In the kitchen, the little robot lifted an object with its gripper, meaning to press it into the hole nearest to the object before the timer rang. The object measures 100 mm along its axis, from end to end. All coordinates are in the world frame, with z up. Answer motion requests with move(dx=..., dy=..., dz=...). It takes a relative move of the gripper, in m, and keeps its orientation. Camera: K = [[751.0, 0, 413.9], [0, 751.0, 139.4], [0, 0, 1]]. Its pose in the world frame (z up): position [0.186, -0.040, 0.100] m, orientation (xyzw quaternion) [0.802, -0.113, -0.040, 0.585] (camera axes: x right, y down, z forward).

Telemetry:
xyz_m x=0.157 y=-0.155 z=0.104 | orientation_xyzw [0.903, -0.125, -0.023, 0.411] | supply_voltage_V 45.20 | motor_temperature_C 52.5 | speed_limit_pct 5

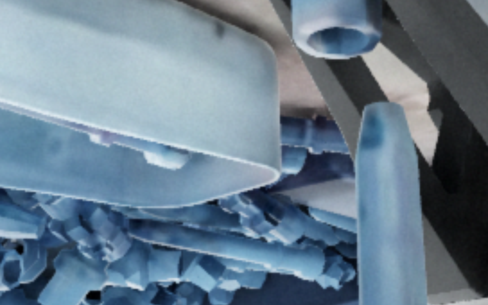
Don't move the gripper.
move(dx=0.000, dy=0.000, dz=0.000)
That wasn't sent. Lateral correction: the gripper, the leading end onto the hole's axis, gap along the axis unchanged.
move(dx=-0.006, dy=0.004, dz=0.000)
